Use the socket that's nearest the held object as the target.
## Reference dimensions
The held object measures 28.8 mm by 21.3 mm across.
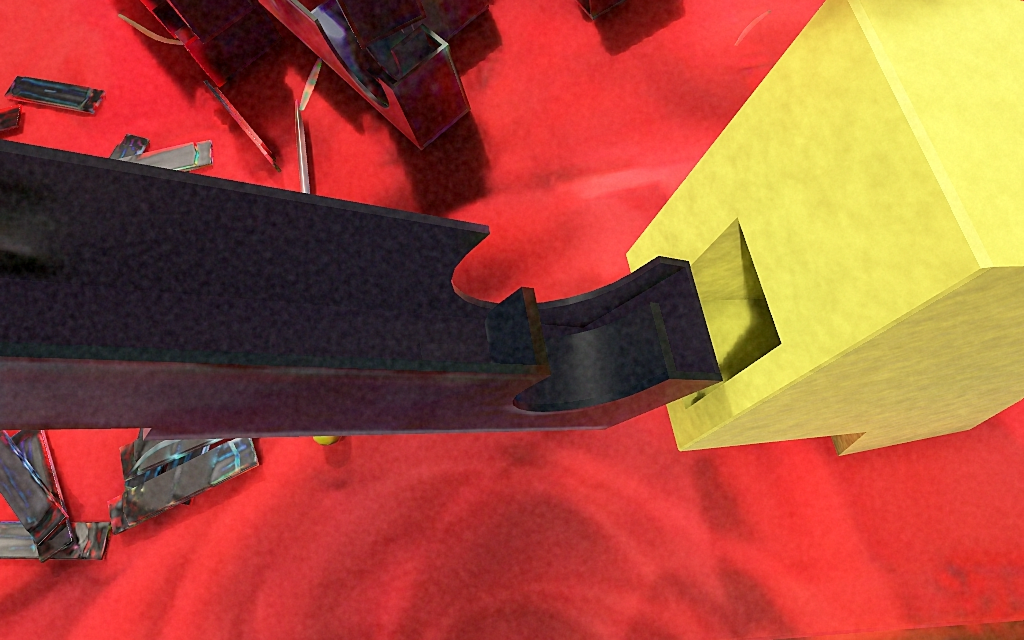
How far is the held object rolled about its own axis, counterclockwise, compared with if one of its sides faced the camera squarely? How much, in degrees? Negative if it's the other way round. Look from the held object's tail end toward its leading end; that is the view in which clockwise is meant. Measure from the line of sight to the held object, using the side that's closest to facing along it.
23
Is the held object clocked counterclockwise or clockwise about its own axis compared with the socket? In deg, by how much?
Clockwise, 3°
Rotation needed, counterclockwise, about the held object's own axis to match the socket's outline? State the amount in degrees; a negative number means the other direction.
3
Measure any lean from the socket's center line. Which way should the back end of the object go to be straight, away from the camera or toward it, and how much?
Away from the camera, 17 degrees.
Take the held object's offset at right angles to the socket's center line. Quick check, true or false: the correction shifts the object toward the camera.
True
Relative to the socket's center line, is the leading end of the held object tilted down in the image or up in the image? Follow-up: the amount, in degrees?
Down, 5°
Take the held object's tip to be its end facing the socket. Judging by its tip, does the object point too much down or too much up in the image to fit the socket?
down
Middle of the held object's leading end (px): (644, 349)
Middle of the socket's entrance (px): (709, 319)
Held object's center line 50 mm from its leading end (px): (388, 332)
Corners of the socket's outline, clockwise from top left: (737, 217), (781, 343), (685, 409), (655, 301)
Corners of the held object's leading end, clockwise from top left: (581, 325), (688, 261), (723, 380), (604, 429)
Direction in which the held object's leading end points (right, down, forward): [0.81, 0.07, 0.58]
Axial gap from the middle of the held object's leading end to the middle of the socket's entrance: 9 mm
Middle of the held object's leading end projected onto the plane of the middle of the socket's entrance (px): (687, 347)
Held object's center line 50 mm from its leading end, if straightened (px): (360, 364)
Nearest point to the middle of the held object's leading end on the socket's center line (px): (664, 321)
